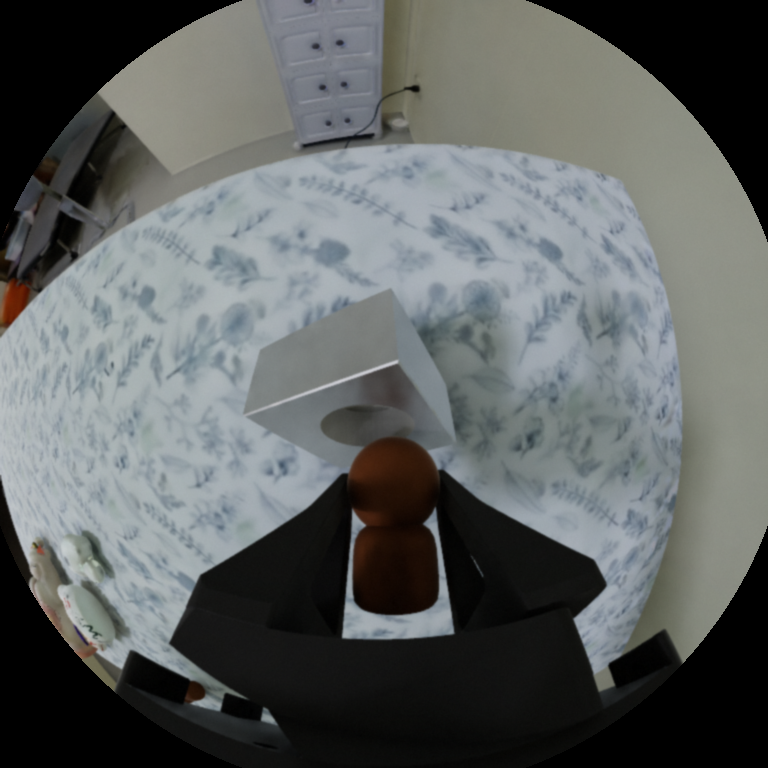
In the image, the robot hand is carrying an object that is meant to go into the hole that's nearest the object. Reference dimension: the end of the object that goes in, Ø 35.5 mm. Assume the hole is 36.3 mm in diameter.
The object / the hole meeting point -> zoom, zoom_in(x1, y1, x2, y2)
zoom_in(220, 350, 550, 680)
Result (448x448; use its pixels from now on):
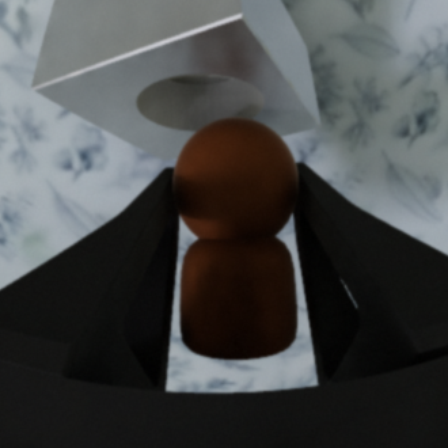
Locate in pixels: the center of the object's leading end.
[233, 119]
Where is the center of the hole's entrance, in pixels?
[200, 106]
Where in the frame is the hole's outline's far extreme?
[203, 131]
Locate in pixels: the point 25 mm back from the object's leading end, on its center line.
[236, 203]
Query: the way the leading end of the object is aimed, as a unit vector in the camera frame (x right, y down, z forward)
[-0.02, -0.89, 0.46]
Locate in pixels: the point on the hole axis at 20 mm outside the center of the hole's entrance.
[201, 174]
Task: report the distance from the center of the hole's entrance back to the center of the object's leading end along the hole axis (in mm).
1.3 mm
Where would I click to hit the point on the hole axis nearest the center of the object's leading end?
[200, 110]
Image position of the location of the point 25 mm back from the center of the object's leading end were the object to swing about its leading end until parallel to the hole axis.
[238, 201]
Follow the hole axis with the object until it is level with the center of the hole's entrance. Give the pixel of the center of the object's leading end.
[233, 115]
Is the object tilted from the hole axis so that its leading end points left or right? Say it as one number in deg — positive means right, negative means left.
1
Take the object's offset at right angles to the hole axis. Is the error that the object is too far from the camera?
Yes
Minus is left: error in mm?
9.6 mm
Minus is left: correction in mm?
-9.6 mm
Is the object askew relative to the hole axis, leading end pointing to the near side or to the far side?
near side
